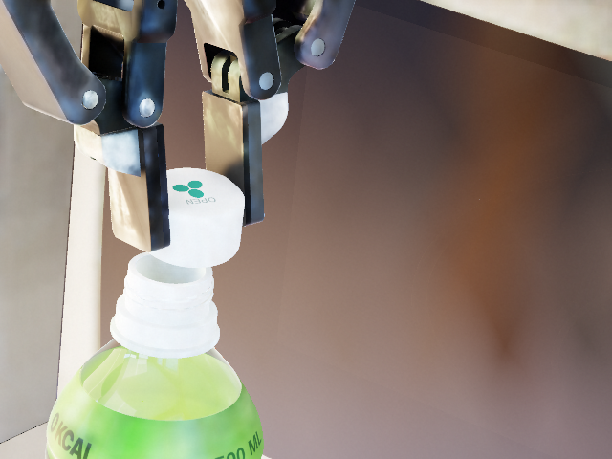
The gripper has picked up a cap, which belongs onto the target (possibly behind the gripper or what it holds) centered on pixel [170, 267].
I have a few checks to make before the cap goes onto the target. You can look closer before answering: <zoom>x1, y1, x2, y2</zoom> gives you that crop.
<zoom>90, 180, 270, 360</zoom>
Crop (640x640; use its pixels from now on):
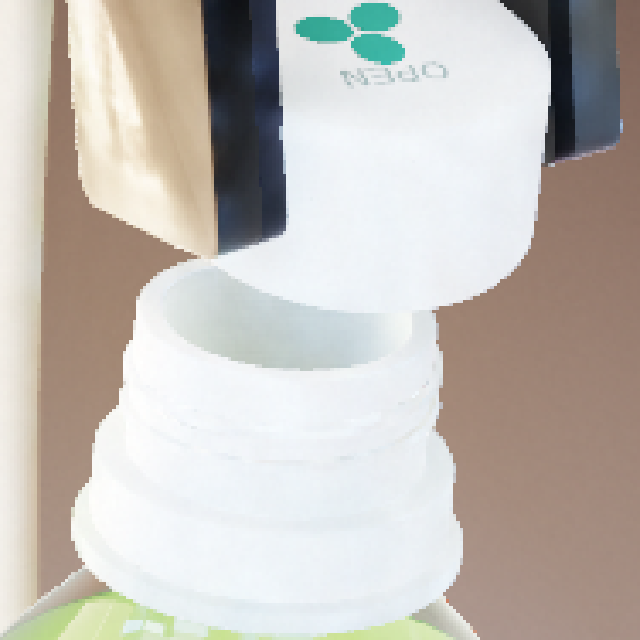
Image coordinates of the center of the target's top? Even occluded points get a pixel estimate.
(287, 313)
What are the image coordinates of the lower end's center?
(352, 221)
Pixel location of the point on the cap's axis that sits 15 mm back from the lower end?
(370, 68)
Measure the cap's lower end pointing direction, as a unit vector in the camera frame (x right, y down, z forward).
[-0.12, 0.84, 0.52]
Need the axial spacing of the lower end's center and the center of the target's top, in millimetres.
5.5 mm
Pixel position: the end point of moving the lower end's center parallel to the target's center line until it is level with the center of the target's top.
(347, 280)
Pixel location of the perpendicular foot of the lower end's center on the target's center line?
(292, 253)
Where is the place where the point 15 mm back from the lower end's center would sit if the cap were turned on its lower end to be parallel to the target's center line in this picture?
(368, 57)
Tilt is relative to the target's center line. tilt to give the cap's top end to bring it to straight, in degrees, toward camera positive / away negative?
-7°
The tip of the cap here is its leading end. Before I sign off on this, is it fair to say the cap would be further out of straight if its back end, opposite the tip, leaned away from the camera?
No
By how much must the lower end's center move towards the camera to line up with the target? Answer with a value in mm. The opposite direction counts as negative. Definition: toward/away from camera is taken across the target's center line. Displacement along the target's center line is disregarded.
7.4
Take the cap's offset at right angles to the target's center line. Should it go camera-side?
Yes.
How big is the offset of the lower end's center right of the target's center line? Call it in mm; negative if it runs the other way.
4.7
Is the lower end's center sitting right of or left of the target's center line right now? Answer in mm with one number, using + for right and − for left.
4.7
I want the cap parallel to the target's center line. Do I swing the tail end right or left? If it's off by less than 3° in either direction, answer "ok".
ok
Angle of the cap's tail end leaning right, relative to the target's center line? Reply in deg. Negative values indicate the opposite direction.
1
